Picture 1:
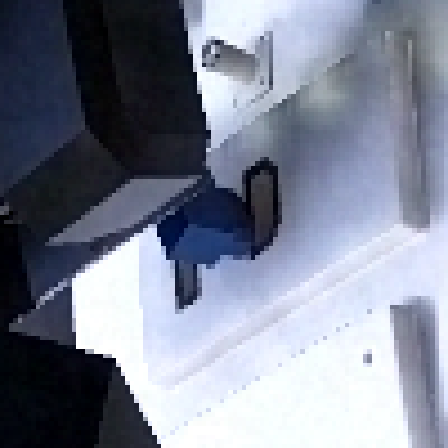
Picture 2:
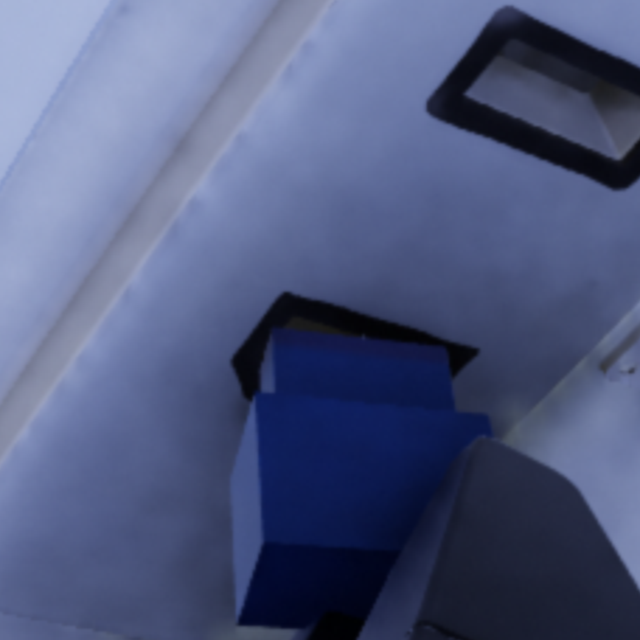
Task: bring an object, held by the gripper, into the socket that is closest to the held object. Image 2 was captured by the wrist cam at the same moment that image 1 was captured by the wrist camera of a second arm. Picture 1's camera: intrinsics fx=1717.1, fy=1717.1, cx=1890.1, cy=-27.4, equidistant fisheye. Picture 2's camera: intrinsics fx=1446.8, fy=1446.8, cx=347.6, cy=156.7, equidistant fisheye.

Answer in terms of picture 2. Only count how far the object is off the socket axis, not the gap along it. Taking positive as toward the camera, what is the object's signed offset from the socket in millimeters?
+6 mm
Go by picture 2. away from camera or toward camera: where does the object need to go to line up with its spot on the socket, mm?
away from camera, 6 mm
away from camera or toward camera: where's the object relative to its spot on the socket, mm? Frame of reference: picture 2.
toward camera, 6 mm
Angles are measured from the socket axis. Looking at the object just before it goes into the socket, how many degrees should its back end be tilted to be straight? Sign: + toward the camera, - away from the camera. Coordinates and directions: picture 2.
-4°
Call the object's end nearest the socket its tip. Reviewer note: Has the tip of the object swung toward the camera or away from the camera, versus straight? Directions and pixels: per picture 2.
The tip has swung 4° away from the camera.
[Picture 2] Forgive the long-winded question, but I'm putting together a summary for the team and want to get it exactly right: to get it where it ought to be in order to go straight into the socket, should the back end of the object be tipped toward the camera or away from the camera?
Away
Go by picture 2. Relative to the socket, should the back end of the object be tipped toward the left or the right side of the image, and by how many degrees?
Toward the right side, 6 degrees
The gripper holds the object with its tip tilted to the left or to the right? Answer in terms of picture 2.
The tip is tilted to the right.
